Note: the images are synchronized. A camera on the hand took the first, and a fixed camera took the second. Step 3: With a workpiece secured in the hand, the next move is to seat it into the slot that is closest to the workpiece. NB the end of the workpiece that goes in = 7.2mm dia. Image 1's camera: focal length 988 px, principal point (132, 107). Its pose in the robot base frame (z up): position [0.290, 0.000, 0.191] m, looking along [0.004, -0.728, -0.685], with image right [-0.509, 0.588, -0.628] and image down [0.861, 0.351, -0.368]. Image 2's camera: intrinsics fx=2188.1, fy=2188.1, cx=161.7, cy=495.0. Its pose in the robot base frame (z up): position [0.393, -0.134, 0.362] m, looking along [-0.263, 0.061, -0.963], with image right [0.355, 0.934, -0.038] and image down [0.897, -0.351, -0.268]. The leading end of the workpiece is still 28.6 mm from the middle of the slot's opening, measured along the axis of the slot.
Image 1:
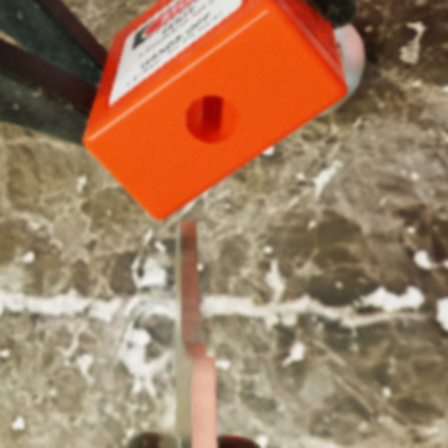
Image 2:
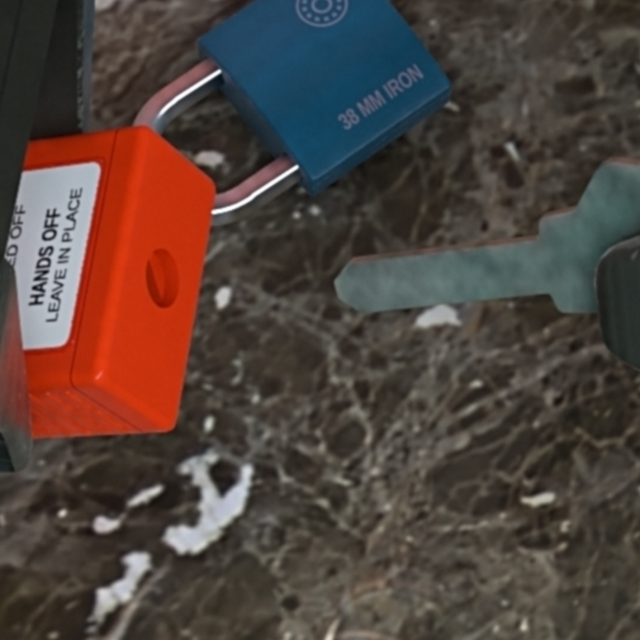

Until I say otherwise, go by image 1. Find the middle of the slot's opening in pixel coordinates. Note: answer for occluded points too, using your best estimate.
(211, 119)
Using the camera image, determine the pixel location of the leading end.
(185, 232)
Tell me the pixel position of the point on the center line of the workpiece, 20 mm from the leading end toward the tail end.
(187, 329)
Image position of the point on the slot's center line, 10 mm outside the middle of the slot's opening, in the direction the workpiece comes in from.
(210, 149)
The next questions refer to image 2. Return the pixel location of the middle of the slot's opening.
(162, 278)
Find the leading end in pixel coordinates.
(338, 287)
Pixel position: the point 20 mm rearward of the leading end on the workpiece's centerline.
(480, 271)
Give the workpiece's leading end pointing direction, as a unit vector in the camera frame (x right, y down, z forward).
[-0.86, 0.06, 0.51]
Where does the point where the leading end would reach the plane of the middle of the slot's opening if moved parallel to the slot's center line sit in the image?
(158, 303)
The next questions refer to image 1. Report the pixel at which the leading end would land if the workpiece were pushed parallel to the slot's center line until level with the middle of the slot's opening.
(192, 133)
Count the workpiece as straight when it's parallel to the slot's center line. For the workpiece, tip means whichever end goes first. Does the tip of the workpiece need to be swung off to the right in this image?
Yes.
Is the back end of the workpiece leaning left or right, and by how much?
Right, 3°
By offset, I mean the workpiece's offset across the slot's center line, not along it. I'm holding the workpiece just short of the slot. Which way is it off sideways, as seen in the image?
Left.
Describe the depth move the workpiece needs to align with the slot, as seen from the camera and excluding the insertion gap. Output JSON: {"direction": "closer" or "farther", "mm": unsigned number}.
{"direction": "closer", "mm": 2.6}
